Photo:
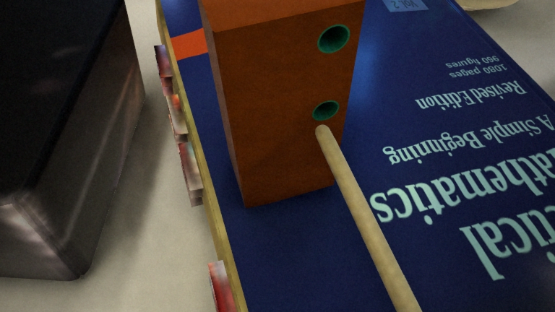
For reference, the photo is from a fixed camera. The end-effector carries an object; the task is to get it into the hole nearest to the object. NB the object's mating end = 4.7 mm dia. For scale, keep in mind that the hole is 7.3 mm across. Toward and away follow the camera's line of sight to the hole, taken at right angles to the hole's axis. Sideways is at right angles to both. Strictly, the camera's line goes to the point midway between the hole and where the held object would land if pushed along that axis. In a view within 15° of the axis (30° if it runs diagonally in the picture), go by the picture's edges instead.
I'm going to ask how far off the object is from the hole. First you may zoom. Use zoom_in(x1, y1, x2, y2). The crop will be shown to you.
zoom_in(250, 70, 380, 200)
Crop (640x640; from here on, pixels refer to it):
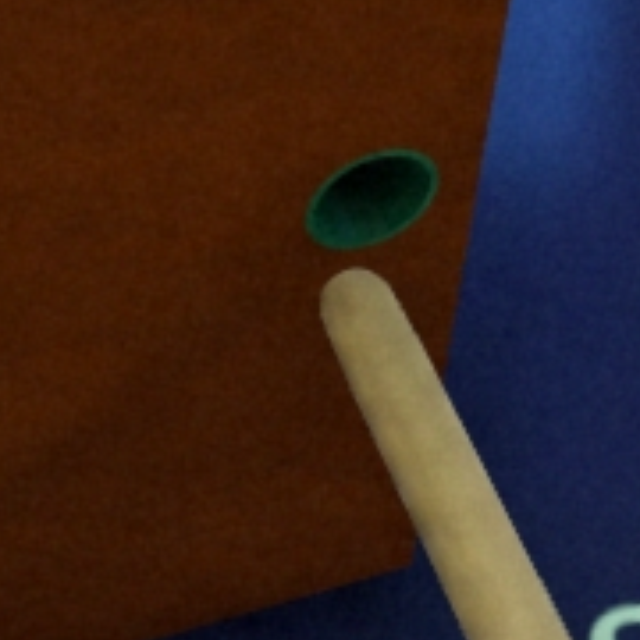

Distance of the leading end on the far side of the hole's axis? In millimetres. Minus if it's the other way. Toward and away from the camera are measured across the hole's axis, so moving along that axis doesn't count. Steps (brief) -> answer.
Leading end at [348, 287], hole at [372, 200]
Gap along the axis ≈ 4.2 mm
Pushed straight in, it lands at [322, 234]
Its miss has a component of 8.2 px to the far side
Scale that way ≈ 9.97 px/mm
Offset = 8.2 / 9.97 = 0.8 mm
Final answer: 0.8

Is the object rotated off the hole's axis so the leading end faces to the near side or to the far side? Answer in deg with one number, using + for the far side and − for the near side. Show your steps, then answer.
Leading end at [348, 287]
10 mm back along its center line: [411, 418]
If it were straight, that would be at [412, 420]
The difference has a component of 2.0 px to the near side
At about 9.09 px/mm, that's 2.0 / 9.09 = 0.2 mm
Its back end leans asin(0.2 / 10) = 1° that way, so its leading end points to the far side
Final answer: 1

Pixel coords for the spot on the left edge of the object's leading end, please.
[314, 304]

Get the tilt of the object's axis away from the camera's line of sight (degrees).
54°

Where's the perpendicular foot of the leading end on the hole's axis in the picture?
[398, 253]
